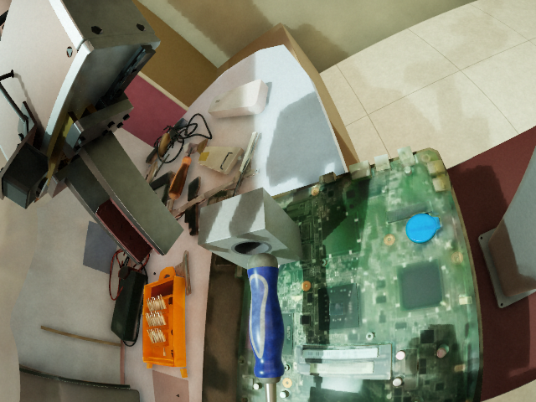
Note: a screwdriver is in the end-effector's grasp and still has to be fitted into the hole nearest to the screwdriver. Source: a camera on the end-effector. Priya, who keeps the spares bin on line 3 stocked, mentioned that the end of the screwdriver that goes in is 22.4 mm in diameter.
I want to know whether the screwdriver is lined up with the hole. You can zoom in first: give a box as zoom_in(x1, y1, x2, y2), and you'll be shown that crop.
zoom_in(180, 200, 350, 370)
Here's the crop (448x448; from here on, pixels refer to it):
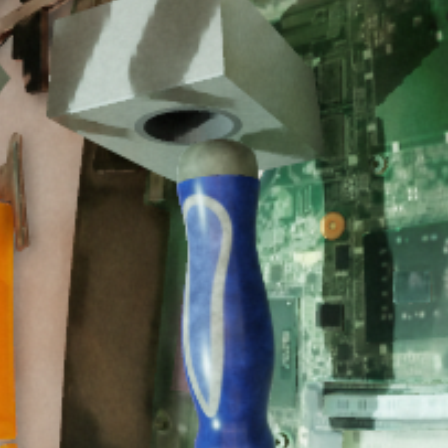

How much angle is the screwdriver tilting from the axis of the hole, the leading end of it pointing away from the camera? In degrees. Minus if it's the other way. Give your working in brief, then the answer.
If it were straight, the screwdriver would be seen about 70° from end-on
It's seen about 74° from end-on
Its back end leans 74 - 70 = 4° away from the camera, so its leading end points towards the camera
=> -4

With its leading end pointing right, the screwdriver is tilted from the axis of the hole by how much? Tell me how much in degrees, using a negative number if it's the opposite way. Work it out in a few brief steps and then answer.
Leading end at (216, 142)
50 mm back along its center line: (226, 320)
If it were straight, that would be at (225, 320)
The difference has a component of 1.8 px right
At about 3.85 px/mm, that's 1.8 / 3.85 = 0.5 mm
Its back end leans asin(0.5 / 50) = 1° that way, so its leading end points left
=> -1
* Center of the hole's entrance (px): (188, 127)
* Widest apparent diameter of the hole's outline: 90 px
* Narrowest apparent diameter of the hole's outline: 33 px
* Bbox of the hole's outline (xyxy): [143, 109, 232, 143]
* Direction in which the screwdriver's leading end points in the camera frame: [-0.06, -0.88, 0.47]
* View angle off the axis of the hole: 68 degrees
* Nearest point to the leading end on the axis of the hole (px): (188, 141)
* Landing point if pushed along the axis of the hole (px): (215, 128)
